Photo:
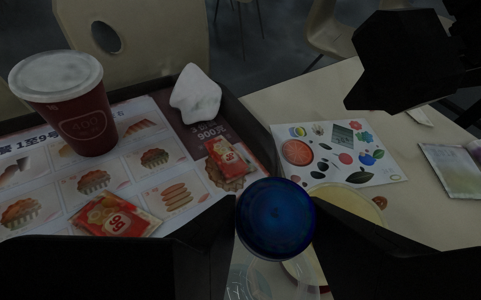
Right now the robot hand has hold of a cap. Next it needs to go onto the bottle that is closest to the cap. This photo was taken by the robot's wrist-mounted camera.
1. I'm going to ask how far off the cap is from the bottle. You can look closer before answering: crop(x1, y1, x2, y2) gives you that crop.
crop(150, 100, 350, 300)
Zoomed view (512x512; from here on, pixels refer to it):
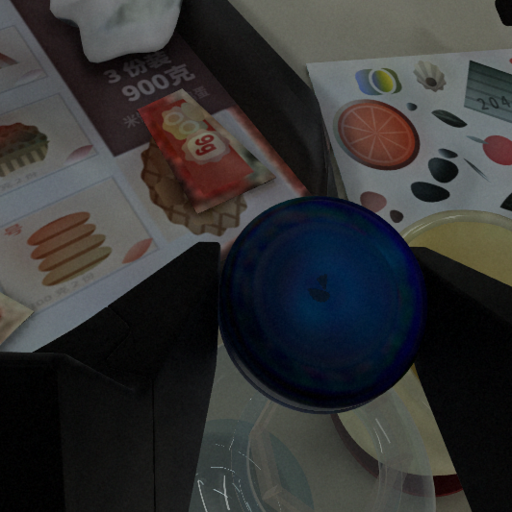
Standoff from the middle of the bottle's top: 14.2 mm
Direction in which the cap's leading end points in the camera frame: [-0.01, 0.46, 0.89]
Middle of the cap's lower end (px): (312, 310)

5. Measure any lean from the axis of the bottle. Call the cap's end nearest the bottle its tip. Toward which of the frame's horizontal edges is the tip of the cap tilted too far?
Toward the top edge

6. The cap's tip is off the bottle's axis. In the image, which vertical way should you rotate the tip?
Down
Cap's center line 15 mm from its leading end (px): (324, 292)
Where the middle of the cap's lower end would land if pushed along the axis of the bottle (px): (294, 336)
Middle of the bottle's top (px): (335, 439)

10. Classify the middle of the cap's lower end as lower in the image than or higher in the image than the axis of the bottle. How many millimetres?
Higher, 17.7 mm

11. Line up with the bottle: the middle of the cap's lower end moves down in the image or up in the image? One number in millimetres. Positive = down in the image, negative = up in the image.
17.7

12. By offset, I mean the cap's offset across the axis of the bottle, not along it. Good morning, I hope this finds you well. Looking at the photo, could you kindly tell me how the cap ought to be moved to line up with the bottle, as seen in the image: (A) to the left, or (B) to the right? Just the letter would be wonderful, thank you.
B

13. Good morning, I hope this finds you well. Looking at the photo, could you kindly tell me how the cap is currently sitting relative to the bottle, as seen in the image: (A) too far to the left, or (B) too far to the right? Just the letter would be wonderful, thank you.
A
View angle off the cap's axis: 13 deg

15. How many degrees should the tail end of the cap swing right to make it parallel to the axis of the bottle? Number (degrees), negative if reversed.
7
